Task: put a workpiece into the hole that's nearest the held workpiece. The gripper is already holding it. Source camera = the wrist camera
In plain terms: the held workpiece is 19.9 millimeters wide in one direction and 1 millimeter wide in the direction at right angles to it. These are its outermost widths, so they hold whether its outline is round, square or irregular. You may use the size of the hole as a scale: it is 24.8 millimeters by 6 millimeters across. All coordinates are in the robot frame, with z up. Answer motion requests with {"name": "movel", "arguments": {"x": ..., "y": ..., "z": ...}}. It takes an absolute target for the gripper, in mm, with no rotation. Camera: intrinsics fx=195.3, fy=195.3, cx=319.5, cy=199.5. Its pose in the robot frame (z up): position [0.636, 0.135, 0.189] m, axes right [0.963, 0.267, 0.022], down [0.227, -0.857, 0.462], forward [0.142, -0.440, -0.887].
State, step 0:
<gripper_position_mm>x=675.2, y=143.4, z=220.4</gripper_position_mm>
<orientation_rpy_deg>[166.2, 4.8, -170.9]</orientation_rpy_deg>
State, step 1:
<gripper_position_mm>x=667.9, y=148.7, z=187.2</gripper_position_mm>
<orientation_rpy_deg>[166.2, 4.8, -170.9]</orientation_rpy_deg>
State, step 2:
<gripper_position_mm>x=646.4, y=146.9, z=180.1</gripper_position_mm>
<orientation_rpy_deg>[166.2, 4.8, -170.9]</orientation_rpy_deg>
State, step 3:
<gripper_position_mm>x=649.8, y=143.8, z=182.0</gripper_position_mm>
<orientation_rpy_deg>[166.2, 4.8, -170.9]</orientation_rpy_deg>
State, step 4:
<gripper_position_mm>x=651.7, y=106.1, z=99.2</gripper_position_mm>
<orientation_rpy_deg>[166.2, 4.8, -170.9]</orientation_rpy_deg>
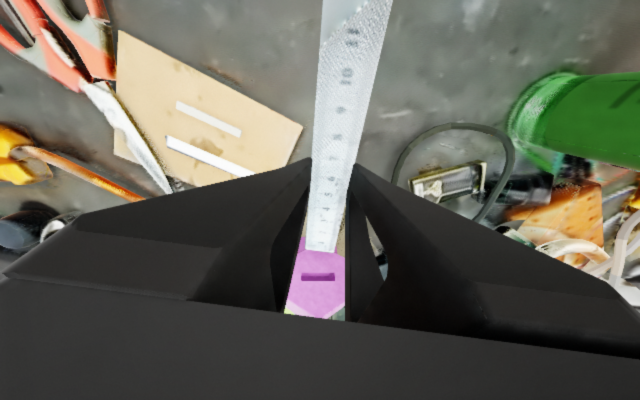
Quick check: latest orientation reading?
[166.2, 4.8, -170.9]
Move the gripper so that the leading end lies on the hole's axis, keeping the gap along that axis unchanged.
{"name": "movel", "arguments": {"x": 653.5, "y": 102.6, "z": 108.1}}
